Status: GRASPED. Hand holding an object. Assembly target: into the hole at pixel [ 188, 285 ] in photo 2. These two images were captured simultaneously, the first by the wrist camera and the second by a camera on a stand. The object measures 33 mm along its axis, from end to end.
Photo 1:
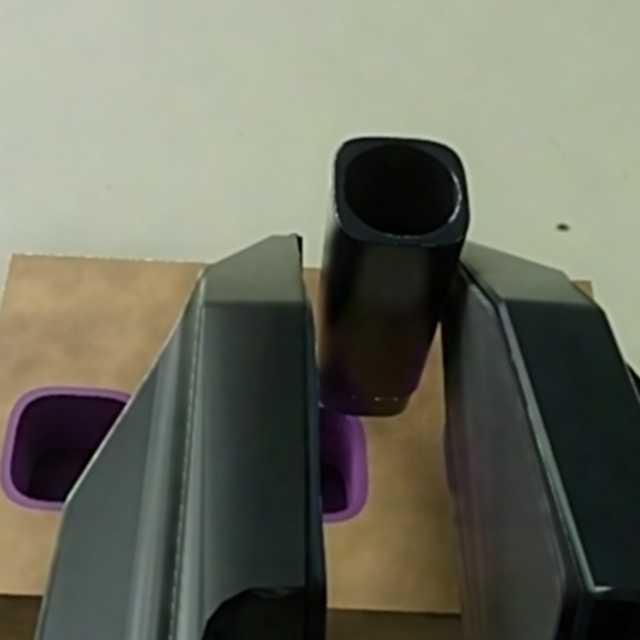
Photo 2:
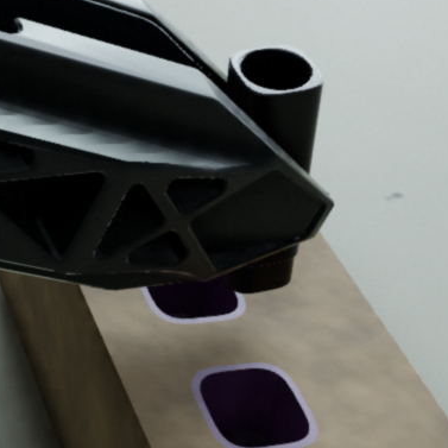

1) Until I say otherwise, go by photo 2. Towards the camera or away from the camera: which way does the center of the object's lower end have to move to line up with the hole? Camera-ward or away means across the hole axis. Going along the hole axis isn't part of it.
Away
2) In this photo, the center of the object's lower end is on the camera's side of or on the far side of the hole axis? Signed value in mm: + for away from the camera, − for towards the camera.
-2
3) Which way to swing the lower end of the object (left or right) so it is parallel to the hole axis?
Left
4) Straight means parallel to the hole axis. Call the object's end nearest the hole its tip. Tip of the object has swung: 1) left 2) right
2
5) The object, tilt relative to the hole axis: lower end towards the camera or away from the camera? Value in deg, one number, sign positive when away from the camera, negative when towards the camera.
3.3
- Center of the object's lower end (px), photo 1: (361, 376)
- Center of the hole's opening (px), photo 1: (296, 457)
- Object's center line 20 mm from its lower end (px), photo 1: (383, 274)
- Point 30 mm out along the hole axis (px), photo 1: (316, 279)
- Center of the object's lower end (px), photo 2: (251, 270)
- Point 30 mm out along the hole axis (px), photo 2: (232, 111)
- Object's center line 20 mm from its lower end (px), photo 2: (266, 152)
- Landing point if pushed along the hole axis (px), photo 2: (239, 313)
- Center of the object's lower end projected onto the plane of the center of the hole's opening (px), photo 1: (354, 416)
